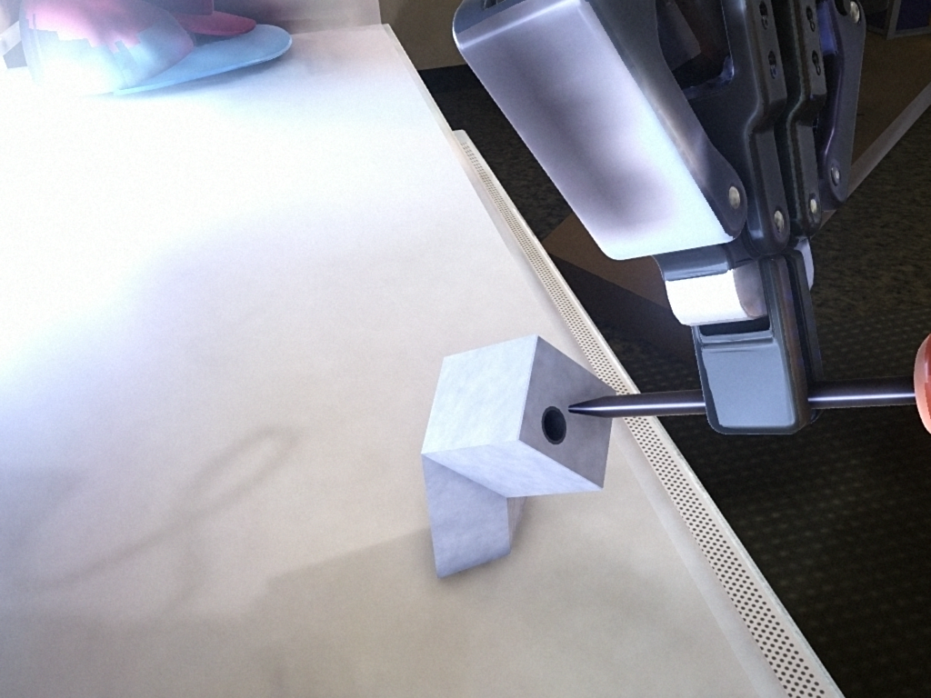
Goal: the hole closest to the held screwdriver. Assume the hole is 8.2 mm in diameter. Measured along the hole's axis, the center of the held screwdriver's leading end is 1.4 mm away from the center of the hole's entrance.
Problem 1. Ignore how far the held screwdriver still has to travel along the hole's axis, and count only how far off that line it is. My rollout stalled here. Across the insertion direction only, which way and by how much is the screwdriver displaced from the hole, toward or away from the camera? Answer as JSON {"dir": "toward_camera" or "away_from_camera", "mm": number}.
{"dir": "away_from_camera", "mm": 6}
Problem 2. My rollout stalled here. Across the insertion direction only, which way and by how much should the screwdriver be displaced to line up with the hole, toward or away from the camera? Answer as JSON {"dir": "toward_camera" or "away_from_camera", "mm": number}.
{"dir": "toward_camera", "mm": 6}
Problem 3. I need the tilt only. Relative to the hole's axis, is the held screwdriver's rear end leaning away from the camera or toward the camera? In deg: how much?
Toward, 1°
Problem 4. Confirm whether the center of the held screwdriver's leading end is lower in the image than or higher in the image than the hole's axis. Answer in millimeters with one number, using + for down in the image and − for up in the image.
-4
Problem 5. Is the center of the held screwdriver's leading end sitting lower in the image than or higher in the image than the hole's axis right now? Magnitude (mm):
Higher, 4 mm
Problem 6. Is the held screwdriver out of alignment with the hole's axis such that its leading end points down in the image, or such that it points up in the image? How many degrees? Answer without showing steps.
Up, 5°
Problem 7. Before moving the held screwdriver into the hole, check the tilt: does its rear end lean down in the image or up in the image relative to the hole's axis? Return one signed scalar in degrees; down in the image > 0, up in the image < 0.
+5
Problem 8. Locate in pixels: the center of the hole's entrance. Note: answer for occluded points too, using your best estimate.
(554, 425)
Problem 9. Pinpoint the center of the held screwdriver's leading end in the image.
(570, 409)
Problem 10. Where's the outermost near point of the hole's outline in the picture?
(544, 427)
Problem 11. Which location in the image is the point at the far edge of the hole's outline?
(563, 423)
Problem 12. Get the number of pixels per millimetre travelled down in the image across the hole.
3.8
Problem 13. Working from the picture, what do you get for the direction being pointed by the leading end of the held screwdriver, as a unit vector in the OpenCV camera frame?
[-0.70, 0.09, 0.71]
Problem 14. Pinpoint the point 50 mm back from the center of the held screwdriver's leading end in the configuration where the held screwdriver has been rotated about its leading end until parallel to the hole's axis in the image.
(743, 380)
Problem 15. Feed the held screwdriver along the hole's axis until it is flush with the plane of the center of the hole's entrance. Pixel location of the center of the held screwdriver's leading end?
(566, 409)
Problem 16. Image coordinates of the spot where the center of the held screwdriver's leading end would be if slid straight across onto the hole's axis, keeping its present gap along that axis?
(558, 424)
